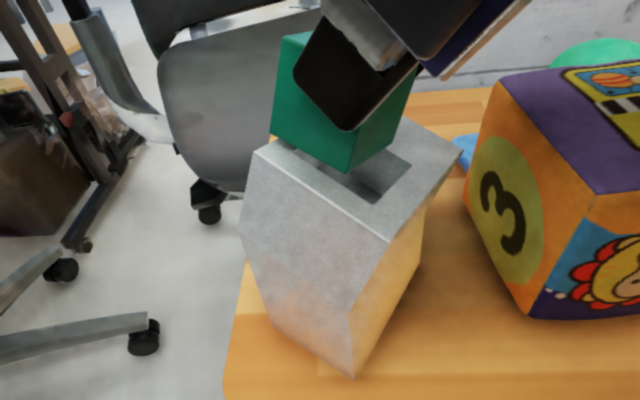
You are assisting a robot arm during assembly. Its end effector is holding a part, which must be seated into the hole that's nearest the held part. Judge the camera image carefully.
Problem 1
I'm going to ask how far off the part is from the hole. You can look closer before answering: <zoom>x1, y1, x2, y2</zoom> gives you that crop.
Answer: <zoom>190, 0, 530, 340</zoom>
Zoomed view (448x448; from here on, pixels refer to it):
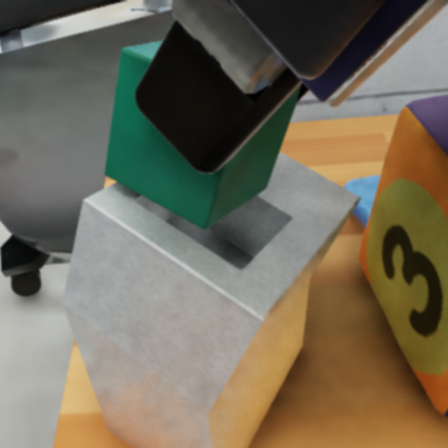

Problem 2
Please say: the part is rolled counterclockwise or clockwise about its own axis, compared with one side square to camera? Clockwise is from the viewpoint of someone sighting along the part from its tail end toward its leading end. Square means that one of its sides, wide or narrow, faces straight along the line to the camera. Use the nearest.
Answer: clockwise

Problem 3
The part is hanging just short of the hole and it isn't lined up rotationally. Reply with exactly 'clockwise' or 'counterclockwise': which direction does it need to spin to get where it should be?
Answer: counterclockwise

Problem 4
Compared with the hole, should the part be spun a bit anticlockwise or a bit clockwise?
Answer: anticlockwise

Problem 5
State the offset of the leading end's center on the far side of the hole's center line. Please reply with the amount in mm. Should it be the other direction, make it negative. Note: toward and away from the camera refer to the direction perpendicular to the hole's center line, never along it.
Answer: 0

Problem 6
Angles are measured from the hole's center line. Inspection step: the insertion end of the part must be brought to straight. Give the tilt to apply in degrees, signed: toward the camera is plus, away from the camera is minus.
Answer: -2.9°

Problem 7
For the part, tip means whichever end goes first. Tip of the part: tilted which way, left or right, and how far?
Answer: 5.9° to the right

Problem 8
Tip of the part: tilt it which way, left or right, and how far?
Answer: 5.9° to the left
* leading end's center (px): (188, 182)
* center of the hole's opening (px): (217, 209)
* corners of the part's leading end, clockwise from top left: (102, 175), (175, 144), (266, 189), (204, 231)
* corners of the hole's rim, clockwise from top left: (132, 200), (199, 160), (293, 217), (241, 271)
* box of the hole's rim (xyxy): [132, 160, 293, 271]
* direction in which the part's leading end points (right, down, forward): [-0.19, 0.78, 0.60]
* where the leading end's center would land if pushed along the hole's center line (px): (183, 195)
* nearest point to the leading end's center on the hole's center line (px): (222, 197)
